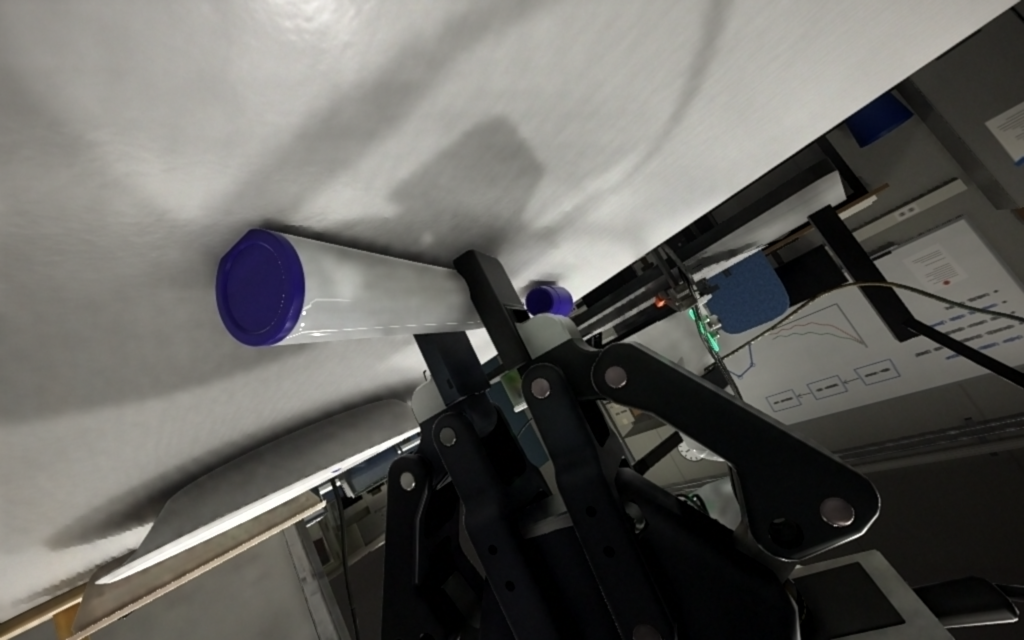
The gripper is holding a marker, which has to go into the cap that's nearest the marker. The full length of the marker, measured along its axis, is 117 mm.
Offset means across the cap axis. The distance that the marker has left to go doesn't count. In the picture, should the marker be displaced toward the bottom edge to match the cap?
No
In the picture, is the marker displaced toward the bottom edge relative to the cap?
Yes
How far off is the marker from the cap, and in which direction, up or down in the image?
2.0 mm down
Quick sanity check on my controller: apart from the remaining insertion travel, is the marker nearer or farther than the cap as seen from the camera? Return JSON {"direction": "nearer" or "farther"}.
{"direction": "farther"}
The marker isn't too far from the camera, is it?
Yes, it is.
